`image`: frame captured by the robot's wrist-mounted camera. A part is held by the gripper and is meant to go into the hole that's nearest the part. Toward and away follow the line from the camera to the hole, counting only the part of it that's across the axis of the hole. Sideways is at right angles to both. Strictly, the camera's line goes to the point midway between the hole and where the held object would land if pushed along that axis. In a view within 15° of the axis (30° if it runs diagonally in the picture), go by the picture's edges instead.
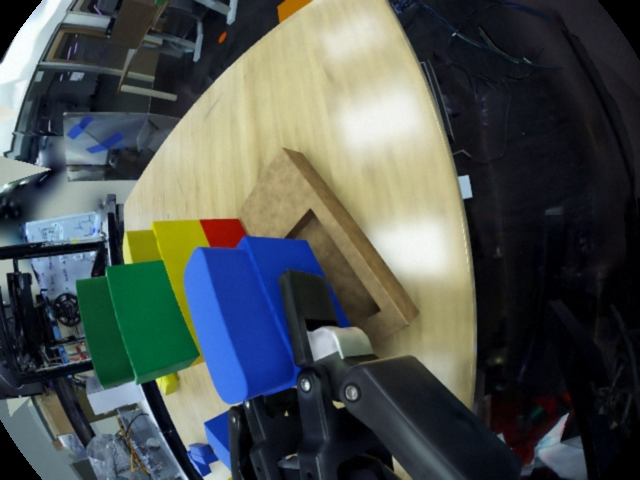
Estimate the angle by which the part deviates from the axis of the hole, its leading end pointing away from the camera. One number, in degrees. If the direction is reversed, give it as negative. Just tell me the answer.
-1

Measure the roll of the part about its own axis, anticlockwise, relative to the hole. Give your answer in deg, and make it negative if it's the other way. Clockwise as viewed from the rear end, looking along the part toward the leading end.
-1

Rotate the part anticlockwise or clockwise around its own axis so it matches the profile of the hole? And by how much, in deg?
Anticlockwise, 1°

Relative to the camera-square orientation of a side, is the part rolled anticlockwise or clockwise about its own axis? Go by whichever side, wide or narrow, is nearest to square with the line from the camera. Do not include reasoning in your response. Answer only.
Anticlockwise

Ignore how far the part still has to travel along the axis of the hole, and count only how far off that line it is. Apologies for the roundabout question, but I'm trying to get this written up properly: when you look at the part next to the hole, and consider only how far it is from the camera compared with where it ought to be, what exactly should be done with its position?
Move it closer to the camera

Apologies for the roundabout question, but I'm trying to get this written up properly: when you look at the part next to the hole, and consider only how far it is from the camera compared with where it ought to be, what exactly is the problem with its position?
It's too far from the camera

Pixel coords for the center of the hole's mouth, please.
(323, 274)

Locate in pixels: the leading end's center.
(313, 306)

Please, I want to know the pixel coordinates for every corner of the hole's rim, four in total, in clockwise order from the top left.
(310, 207), (381, 310), (336, 338), (278, 244)

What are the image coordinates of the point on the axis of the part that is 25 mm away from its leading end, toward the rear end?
(275, 314)

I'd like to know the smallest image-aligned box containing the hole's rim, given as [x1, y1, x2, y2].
[278, 207, 381, 338]

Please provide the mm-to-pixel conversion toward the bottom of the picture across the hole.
1.9

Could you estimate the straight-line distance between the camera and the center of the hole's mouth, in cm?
13.4 cm

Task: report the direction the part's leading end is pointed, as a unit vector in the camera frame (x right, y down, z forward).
[0.65, 0.05, 0.76]

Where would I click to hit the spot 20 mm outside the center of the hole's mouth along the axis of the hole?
(298, 281)

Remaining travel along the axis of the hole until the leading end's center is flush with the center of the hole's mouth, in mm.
10 mm

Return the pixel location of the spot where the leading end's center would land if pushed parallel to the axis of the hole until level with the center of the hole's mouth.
(324, 302)

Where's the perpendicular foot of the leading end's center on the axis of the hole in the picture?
(312, 277)
